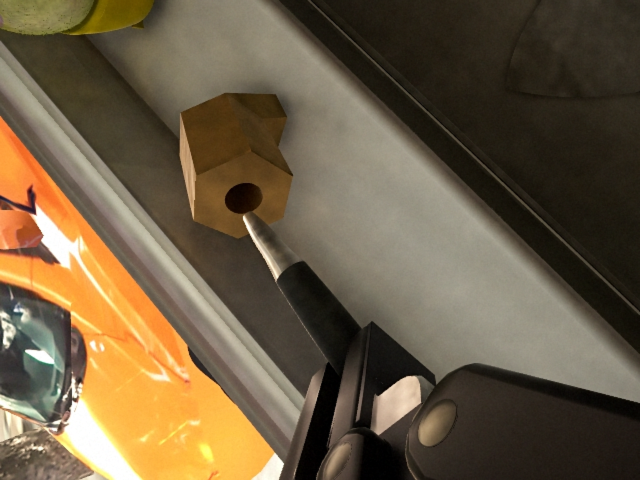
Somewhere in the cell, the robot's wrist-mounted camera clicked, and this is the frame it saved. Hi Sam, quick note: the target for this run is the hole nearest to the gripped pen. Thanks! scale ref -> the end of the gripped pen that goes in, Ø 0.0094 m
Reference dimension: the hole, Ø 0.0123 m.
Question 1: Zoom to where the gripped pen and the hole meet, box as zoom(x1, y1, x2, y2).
zoom(170, 120, 350, 300)
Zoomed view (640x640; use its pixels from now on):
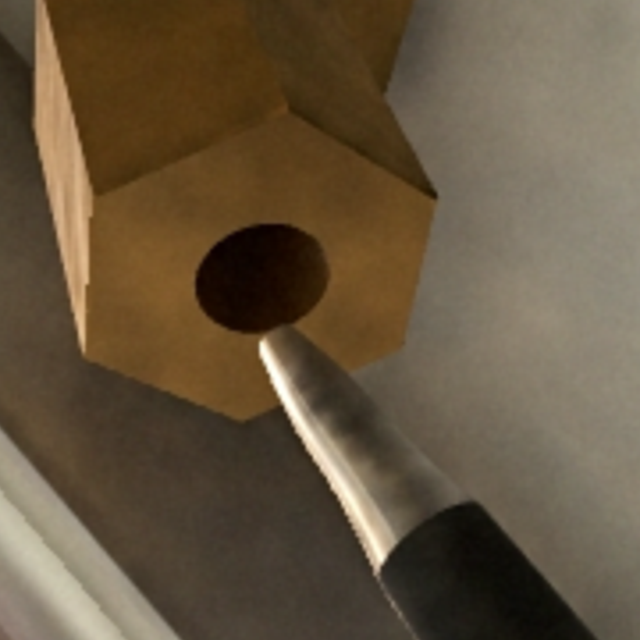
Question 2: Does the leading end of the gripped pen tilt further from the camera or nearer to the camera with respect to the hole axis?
nearer
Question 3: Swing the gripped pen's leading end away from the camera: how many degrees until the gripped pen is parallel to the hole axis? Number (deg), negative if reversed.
16
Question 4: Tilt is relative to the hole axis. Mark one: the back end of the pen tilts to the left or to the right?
right
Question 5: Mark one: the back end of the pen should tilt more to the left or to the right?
left
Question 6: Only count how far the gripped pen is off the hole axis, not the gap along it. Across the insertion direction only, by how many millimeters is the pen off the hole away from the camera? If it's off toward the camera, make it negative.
-2.0 mm
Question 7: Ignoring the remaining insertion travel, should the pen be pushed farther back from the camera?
Yes.
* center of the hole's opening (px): (263, 280)
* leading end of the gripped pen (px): (275, 337)
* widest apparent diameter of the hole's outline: 137 px
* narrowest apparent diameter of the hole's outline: 106 px
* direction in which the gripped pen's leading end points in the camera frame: [-0.59, -0.71, 0.38]
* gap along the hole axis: 10.3 mm
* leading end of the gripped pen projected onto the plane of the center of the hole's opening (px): (249, 266)
